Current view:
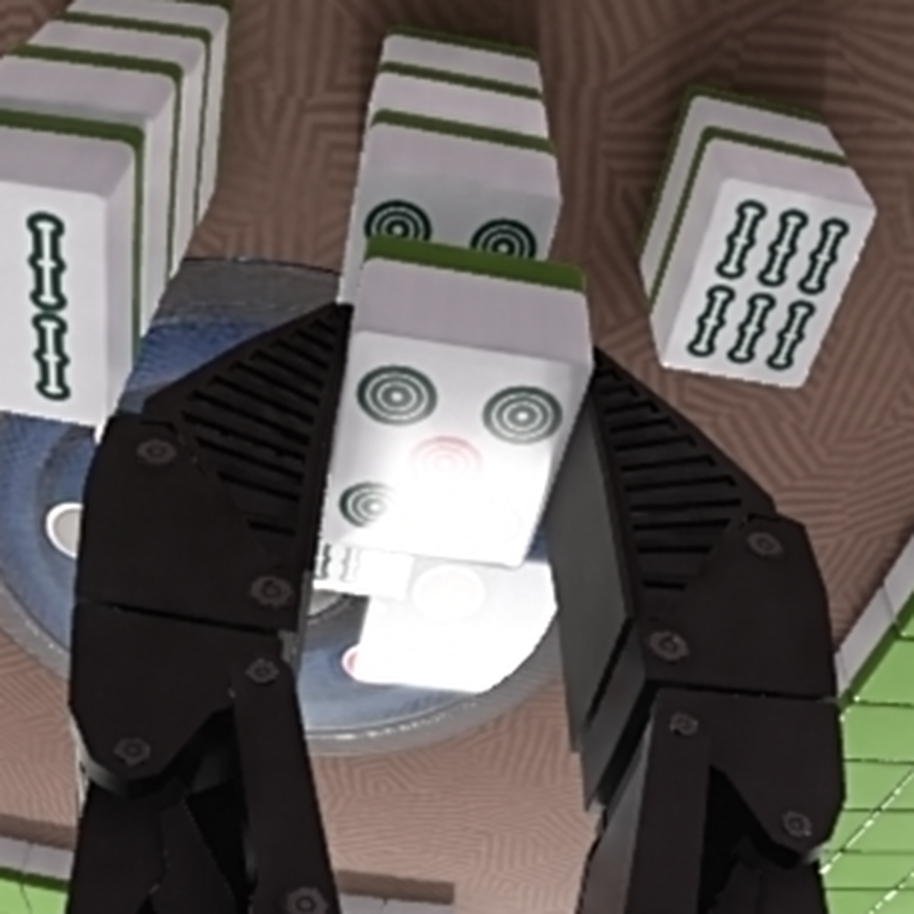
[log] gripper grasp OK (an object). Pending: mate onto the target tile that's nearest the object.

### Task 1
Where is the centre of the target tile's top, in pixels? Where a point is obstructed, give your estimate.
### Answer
(438, 297)

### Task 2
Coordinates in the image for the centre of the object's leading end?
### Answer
(451, 361)

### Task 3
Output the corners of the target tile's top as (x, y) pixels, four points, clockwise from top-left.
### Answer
(361, 161), (565, 197), (504, 414), (326, 385)

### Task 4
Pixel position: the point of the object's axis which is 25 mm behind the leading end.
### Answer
(445, 464)

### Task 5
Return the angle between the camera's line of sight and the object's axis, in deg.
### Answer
40°

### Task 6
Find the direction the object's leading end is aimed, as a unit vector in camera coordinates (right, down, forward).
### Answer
[0.05, -0.65, 0.76]

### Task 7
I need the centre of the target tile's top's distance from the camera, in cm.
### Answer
20.2 cm

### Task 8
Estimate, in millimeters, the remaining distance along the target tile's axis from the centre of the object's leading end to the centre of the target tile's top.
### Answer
16.0 mm

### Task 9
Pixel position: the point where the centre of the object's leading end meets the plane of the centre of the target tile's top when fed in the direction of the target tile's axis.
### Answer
(453, 310)

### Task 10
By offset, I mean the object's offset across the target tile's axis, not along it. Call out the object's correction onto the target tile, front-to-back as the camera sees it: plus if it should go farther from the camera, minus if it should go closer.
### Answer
-2.8 mm

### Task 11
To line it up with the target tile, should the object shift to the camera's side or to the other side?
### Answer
the camera's side

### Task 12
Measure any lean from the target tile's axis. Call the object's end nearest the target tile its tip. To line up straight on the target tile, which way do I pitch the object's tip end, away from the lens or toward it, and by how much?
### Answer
Away from the lens, 3°

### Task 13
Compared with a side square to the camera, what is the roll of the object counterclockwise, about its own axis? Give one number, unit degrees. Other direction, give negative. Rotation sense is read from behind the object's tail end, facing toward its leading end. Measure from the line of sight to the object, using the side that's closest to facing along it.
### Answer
-8

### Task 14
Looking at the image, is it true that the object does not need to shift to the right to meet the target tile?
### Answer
Yes

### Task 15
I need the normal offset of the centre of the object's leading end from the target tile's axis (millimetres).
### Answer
4.1 mm
